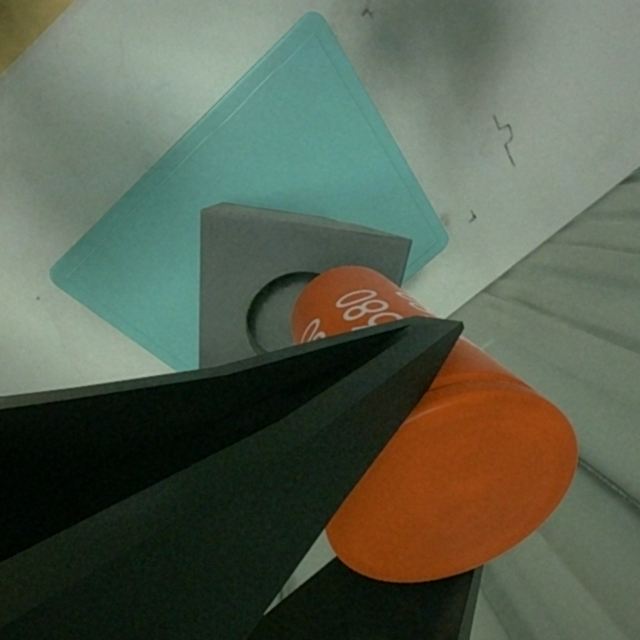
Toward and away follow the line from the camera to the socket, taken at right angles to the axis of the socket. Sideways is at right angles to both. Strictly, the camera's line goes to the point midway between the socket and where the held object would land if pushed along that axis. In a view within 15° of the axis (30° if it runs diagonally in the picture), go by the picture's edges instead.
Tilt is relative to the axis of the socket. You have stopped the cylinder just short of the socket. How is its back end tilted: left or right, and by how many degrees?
Left, 3°
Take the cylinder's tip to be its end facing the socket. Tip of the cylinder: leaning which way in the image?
Right
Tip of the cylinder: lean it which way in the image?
Left
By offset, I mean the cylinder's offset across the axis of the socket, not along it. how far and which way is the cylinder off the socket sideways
17.9 mm right
